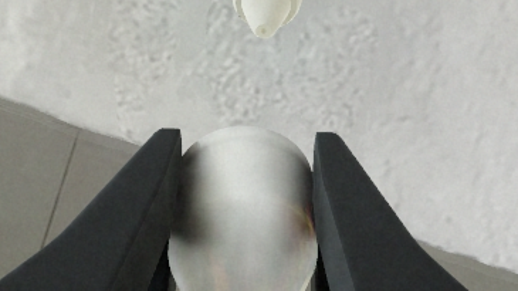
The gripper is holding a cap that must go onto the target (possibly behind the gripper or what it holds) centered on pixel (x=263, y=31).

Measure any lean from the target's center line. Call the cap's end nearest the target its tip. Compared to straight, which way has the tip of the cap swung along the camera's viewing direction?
Away from the camera
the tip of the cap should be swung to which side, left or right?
right
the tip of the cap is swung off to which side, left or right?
left
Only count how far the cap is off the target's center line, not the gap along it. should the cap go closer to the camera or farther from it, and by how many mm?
closer to the camera, 2.3 mm
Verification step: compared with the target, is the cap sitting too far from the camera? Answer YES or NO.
YES
